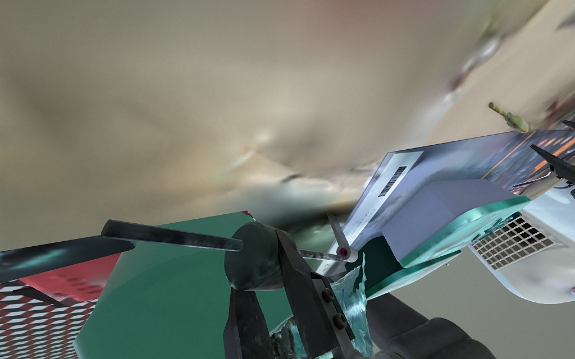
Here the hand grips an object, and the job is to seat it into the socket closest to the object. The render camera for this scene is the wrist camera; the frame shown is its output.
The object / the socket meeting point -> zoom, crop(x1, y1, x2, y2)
crop(290, 190, 390, 290)
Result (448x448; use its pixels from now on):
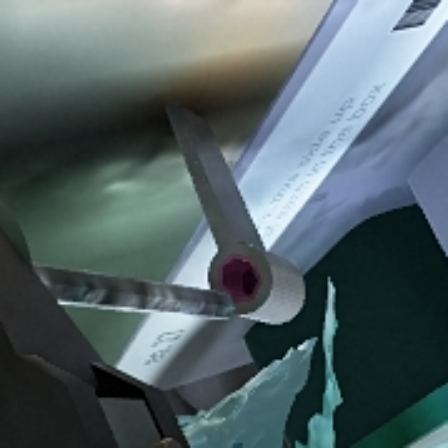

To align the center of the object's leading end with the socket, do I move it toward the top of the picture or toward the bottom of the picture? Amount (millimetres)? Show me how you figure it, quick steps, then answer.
Leading end at (222, 306), socket at (239, 278)
Gap along the axis ≈ 1.8 mm
Pushed straight in, it lands at (225, 306)
Its miss has a component of 31.8 px toward the bottom of the picture
Scale that way ≈ 4.38 px/mm
Offset = 31.8 / 4.38 = 7.3 mm
Final answer: Up, 7.3 mm

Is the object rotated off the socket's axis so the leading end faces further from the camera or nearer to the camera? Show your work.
Leading end at (222, 306)
50 mm back along its center line: (112, 276)
If it were straight, that would be at (119, 279)
The difference has a component of 7.2 px further from the camera
At about 4.47 px/mm, that's 7.2 / 4.47 = 1.6 mm
Its rear end leans asin(1.6 / 50) = 2° that way, so its leading end points nearer to the camera
Final answer: Nearer

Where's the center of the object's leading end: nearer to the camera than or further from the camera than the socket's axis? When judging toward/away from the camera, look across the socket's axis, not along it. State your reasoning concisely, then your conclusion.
Leading end at (222, 306), socket at (239, 278)
Gap along the axis ≈ 1.8 mm
Pushed straight in, it lands at (225, 306)
Its miss has a component of 8.9 px further from the camera
Scale that way ≈ 4.06 px/mm
Offset = 8.9 / 4.06 = 2.2 mm
Final answer: Further

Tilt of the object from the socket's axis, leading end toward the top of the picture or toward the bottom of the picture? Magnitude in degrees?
0°

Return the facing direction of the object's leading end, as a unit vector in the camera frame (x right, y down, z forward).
[0.61, 0.38, 0.69]

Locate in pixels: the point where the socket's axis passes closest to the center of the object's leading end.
(236, 277)
